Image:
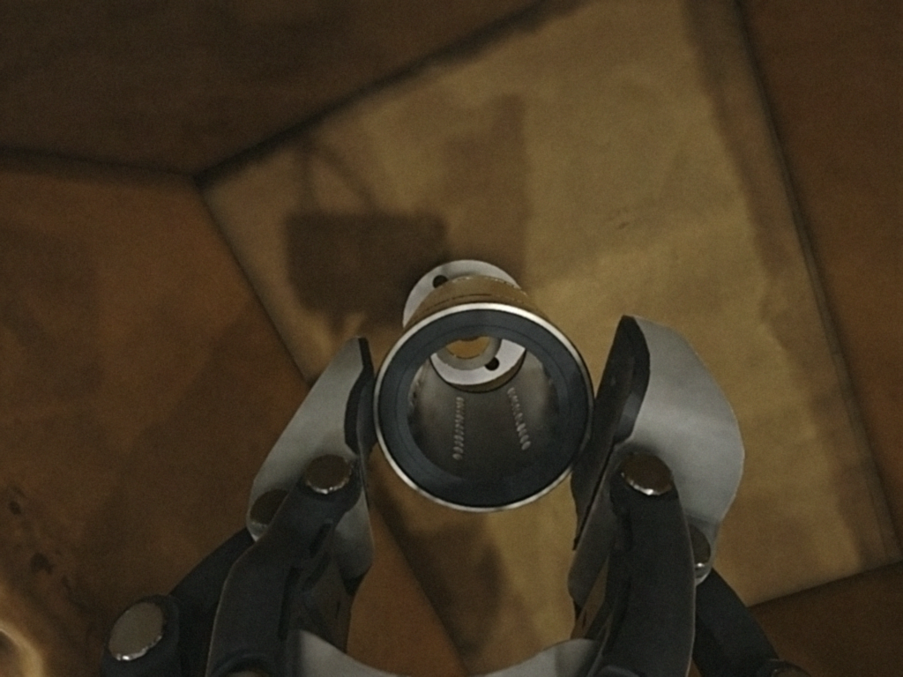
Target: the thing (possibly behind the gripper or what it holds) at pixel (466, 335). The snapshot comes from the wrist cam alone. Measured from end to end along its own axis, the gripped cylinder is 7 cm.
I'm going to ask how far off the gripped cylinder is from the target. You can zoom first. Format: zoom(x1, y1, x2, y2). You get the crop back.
zoom(320, 220, 560, 460)
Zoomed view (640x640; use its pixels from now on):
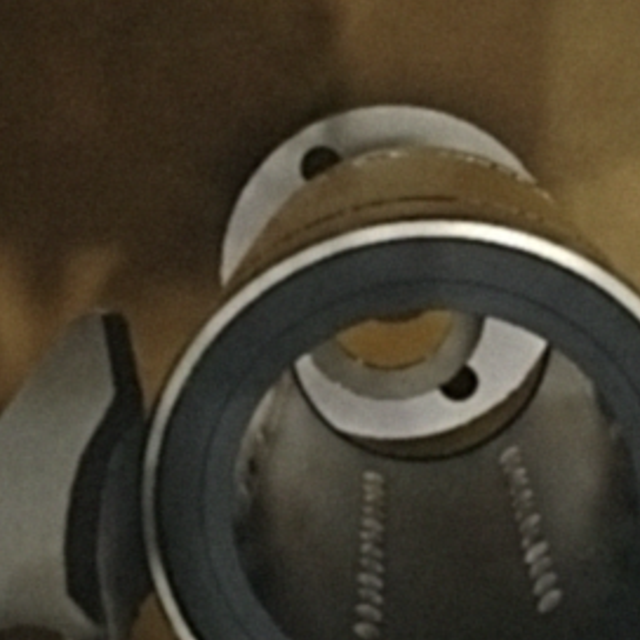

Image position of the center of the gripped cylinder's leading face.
[418, 332]

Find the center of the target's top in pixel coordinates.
[389, 307]

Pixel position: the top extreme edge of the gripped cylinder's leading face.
[420, 145]

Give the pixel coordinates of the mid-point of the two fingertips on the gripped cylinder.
[442, 353]

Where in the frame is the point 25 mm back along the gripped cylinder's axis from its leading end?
[421, 378]

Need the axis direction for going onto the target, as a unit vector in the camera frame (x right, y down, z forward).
[0.04, -0.25, 0.97]

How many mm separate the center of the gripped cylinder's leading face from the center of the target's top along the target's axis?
Unclear from nearly end-on: about 9 to 29 mm. A look from the side would settle it.

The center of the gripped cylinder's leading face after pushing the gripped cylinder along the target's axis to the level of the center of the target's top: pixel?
[417, 312]

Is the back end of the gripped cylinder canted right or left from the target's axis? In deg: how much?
0.6 degrees right

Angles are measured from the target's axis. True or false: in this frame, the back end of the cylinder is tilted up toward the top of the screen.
True

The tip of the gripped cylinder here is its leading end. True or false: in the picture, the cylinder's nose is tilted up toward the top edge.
False

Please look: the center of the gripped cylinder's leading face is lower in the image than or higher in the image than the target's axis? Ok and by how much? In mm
0.6 mm lower

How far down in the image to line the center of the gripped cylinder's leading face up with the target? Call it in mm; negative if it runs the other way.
-0.6
